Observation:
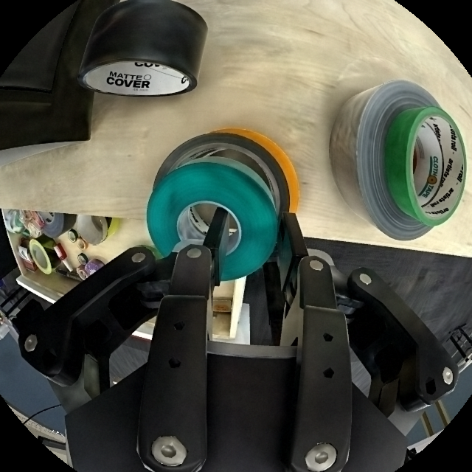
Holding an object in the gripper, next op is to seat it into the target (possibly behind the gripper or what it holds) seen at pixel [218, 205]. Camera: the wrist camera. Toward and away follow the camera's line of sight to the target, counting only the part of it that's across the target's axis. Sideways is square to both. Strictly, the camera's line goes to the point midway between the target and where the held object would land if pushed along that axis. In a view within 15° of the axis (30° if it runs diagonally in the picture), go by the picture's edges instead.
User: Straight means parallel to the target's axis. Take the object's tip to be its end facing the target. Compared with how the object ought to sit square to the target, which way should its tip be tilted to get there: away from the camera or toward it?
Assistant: Away from the camera

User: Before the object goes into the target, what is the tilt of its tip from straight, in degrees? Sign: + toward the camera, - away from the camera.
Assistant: +8°

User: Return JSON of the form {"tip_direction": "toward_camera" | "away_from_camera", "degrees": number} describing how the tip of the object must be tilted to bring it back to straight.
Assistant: {"tip_direction": "away_from_camera", "degrees": 8}

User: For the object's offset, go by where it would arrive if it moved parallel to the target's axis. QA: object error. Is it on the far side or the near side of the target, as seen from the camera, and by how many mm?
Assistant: Far side, 3.7 mm

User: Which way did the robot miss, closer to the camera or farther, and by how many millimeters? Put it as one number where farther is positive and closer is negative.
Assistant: +3.7 mm
